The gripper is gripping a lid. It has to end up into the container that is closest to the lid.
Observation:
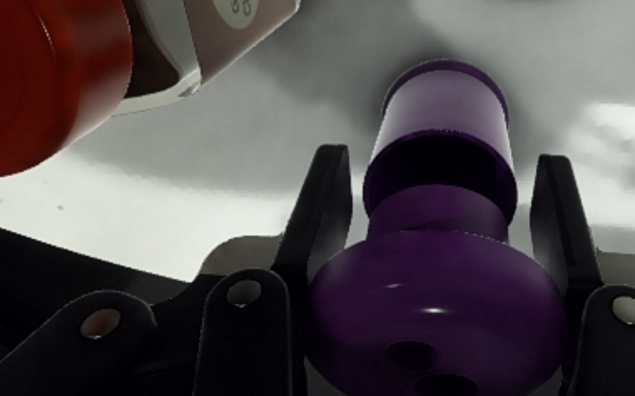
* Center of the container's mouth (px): (439, 199)
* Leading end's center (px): (438, 233)
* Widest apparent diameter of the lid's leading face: 140 px
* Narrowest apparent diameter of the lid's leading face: 89 px
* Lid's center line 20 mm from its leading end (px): (434, 320)
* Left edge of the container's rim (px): (367, 194)
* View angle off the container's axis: 33 degrees
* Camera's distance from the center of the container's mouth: 14.1 cm
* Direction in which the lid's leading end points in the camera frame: [0.03, -0.68, 0.74]
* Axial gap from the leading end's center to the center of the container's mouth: 32.0 mm
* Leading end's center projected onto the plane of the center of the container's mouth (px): (443, 160)
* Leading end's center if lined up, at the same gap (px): (433, 279)

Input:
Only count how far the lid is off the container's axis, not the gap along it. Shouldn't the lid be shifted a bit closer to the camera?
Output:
No

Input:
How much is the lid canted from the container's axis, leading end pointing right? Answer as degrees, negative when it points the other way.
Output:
-1

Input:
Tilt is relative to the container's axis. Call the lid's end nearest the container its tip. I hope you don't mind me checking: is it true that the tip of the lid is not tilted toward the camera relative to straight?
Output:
No

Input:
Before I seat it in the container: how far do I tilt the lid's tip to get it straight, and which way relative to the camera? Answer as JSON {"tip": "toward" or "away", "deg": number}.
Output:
{"tip": "away", "deg": 14}
